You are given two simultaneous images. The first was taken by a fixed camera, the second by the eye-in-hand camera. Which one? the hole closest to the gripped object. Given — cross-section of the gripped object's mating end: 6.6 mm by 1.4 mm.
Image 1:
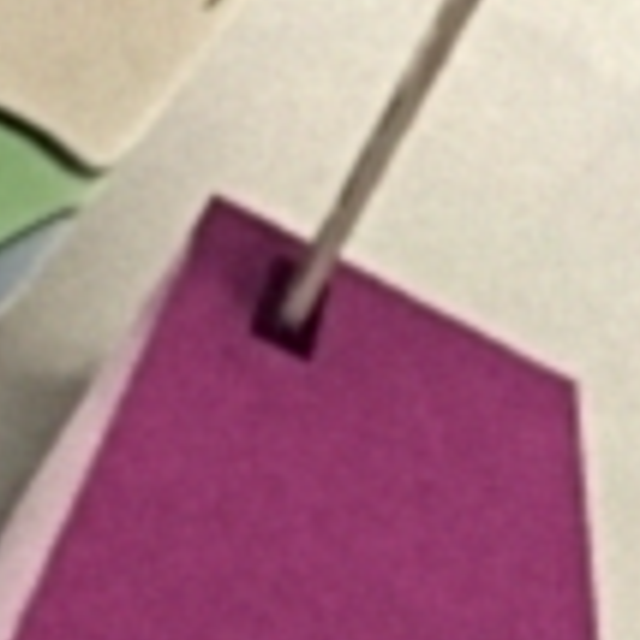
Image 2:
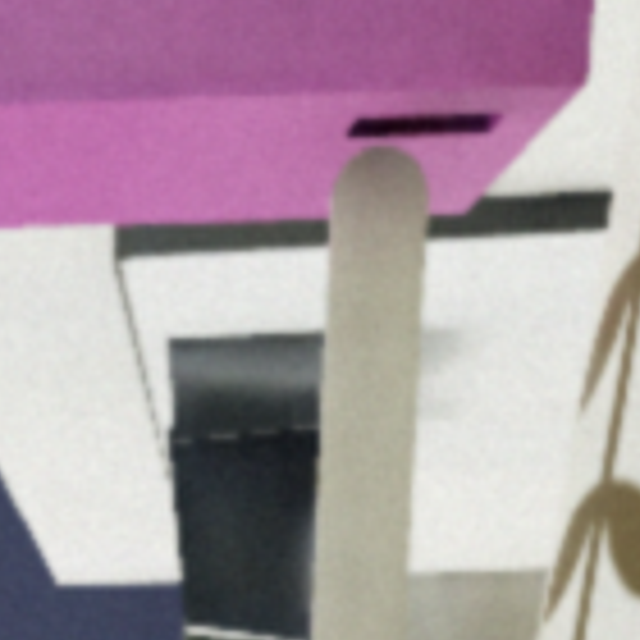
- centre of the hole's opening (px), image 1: (291, 305)
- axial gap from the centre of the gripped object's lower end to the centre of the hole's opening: 1.3 mm
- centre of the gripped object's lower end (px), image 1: (288, 315)
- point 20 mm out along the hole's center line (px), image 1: (437, 98)
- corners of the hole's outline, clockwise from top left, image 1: (274, 252), (330, 281), (310, 364), (247, 333)
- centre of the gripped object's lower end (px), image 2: (381, 148)

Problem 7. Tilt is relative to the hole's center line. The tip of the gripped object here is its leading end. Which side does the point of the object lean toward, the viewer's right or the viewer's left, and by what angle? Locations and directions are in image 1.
The viewer's right, 5°

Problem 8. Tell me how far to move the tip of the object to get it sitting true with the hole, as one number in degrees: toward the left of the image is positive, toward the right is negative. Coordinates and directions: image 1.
5°
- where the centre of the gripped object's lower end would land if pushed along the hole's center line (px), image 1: (279, 327)
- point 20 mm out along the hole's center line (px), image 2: (410, 450)
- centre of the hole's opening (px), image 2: (424, 125)

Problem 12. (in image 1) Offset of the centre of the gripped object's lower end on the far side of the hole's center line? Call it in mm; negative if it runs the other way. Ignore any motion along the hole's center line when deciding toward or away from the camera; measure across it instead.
-3.0

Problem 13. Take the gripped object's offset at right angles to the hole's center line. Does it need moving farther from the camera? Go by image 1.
Yes.

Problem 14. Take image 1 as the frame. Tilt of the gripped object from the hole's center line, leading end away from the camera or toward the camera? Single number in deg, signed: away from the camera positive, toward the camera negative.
+3

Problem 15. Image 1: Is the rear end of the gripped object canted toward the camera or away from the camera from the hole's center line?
toward
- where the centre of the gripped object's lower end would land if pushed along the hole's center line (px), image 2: (382, 125)
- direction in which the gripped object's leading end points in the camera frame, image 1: [-0.47, 0.75, 0.47]
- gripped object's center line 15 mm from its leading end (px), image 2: (369, 389)
